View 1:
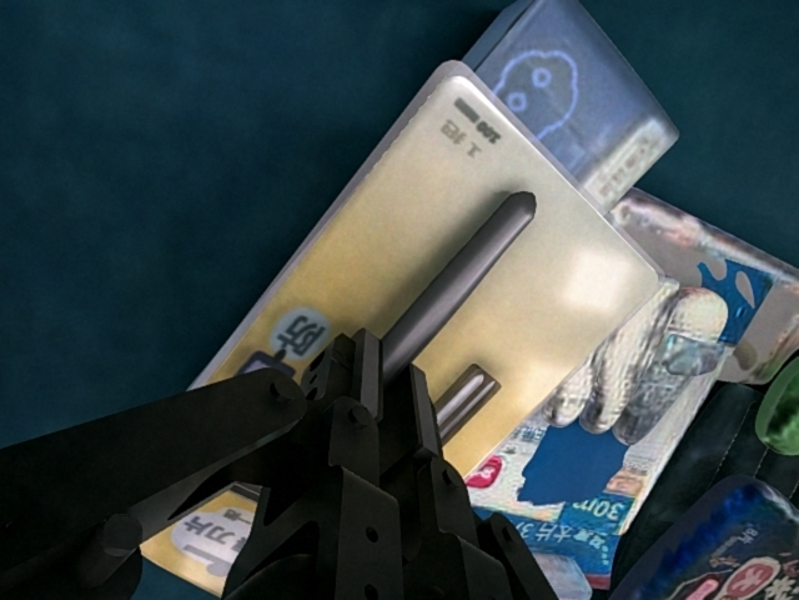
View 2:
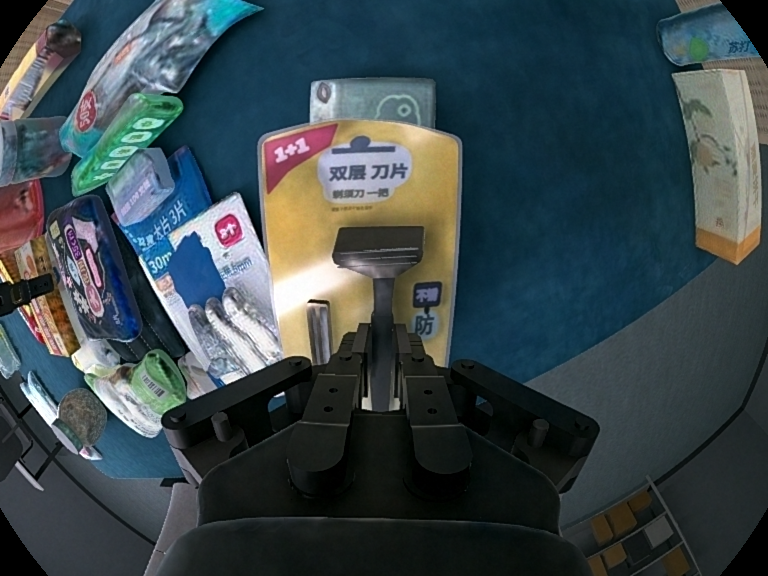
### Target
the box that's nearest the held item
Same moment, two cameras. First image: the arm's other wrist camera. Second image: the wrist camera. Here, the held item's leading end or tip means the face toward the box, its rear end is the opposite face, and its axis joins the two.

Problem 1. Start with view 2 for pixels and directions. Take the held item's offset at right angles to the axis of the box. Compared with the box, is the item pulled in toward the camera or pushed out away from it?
Pulled in

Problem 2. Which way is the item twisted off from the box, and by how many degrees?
Counterclockwise, 1.6°

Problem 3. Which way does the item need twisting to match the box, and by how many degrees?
Clockwise, 1.6°

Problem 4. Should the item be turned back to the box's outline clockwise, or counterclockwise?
clockwise
